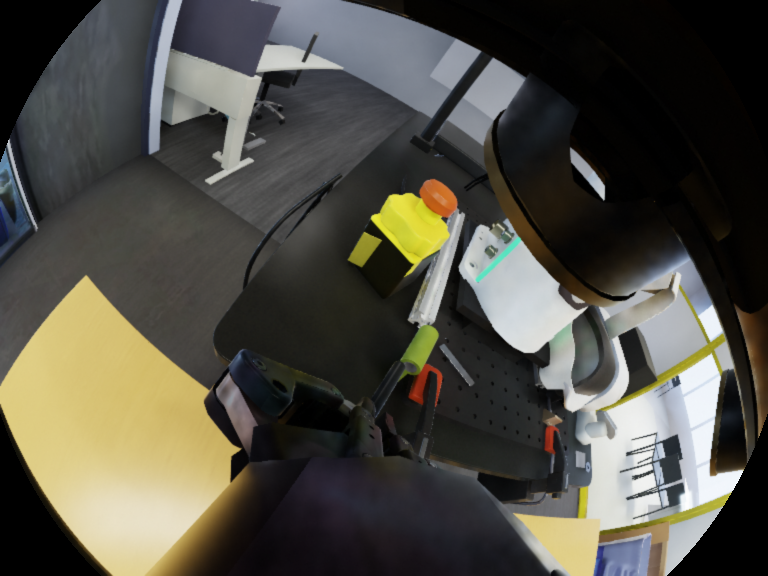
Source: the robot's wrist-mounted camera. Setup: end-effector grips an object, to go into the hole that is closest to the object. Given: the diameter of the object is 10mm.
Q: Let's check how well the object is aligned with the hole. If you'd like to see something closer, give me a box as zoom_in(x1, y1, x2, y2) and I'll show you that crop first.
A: zoom_in(370, 310, 470, 410)
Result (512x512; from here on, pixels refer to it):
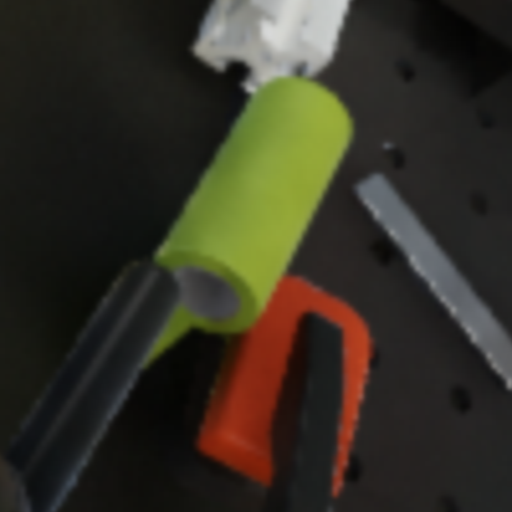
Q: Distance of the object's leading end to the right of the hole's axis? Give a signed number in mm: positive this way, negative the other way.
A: -7.4
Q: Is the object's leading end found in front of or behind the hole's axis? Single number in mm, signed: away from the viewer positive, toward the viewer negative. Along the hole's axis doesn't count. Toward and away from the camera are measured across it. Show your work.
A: Leading end at [158, 276], hole at [203, 293]
Gap along the axis ≈ 2.8 mm
Pushed straight in, it lands at [166, 263]
Its miss has a component of 7.6 px toward the viewer
Scale that way ≈ 3.79 px/mm
Offset = 7.6 / 3.79 = 2.0 mm
=> -2.0
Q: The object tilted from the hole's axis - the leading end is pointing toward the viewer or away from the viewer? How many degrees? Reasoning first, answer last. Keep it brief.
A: Leading end at [158, 276]
30 mm back along its center line: [68, 420]
If it were straight, that would be at [68, 423]
The difference has a component of 3.1 px toward the viewer
At about 3.37 px/mm, that's 3.1 / 3.37 = 0.9 mm
Its back end leans asin(0.9 / 30) = 2° that way, so its leading end points away from the viewer
=> 2 degrees away
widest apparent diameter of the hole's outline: 70 px
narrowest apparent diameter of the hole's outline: 41 px
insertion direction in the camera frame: [0.46, -0.52, 0.72]
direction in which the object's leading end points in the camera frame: [0.45, -0.50, 0.74]
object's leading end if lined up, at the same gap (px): [196, 306]
